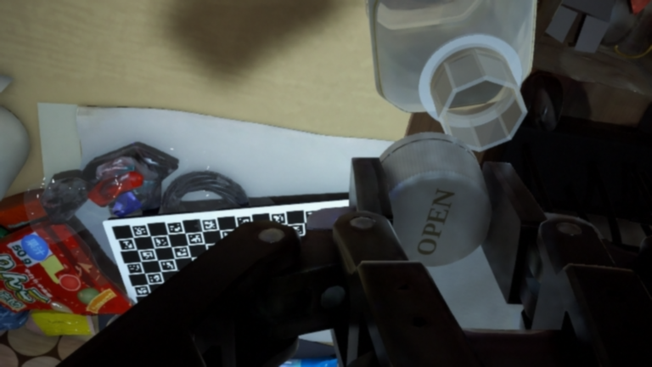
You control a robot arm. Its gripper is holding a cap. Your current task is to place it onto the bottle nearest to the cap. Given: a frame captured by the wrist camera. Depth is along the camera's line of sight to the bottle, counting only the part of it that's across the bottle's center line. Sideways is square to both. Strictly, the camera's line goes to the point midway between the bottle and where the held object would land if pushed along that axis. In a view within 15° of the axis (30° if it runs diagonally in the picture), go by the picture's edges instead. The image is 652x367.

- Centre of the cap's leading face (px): (425, 181)
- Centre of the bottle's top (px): (483, 115)
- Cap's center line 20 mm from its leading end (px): (435, 220)
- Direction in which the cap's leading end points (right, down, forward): [0.01, -0.50, 0.86]
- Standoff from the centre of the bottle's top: 15.4 mm
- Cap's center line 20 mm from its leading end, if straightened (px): (435, 227)
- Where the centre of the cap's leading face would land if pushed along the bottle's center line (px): (418, 150)
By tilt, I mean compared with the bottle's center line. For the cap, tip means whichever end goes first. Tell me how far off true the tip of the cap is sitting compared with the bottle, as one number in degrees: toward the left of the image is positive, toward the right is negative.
2°
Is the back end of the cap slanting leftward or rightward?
It slants rightward.
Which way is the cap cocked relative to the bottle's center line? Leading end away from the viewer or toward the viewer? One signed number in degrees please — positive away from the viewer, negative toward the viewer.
+7
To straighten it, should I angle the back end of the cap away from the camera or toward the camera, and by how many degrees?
Away from the camera, 7 degrees
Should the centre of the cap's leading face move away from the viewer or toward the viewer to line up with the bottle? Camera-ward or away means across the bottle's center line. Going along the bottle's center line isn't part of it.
Toward
